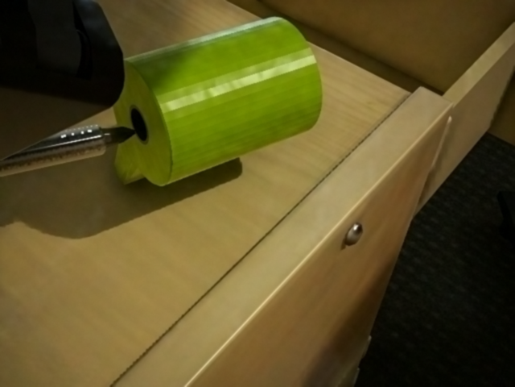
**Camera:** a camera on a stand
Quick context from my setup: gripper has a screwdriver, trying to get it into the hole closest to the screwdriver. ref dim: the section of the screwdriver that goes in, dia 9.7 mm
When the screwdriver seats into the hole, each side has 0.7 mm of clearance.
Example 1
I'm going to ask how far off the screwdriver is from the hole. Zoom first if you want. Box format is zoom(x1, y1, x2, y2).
zoom(80, 60, 220, 200)
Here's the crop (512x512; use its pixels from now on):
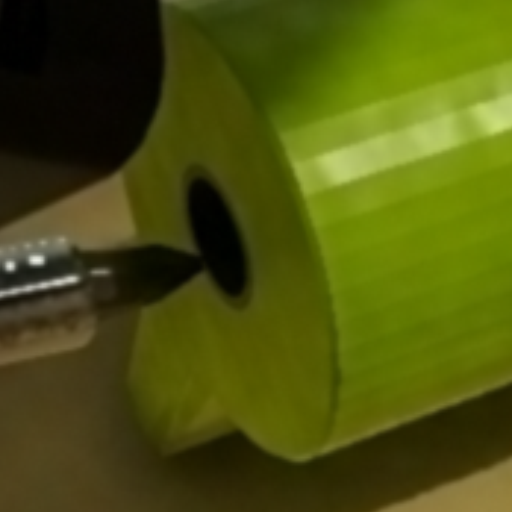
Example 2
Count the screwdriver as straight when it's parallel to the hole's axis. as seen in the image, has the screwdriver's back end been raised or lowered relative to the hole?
it's been raised.
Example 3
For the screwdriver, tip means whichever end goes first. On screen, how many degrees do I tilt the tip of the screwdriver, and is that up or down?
6°, up
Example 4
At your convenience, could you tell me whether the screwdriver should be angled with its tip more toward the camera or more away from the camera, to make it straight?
Toward
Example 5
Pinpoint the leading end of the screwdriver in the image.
(201,264)
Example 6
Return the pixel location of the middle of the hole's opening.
(216,237)
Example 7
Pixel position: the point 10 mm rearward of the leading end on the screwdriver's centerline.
(97,285)
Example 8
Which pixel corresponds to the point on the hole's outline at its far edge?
(196,244)
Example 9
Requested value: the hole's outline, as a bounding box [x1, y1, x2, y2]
[188, 177, 245, 296]
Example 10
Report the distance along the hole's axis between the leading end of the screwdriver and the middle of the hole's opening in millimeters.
2 mm
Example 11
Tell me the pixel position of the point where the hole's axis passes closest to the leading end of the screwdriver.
(199,243)
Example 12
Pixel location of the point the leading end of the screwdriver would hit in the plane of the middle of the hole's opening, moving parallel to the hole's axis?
(218,258)
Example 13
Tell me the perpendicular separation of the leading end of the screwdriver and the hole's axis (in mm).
2
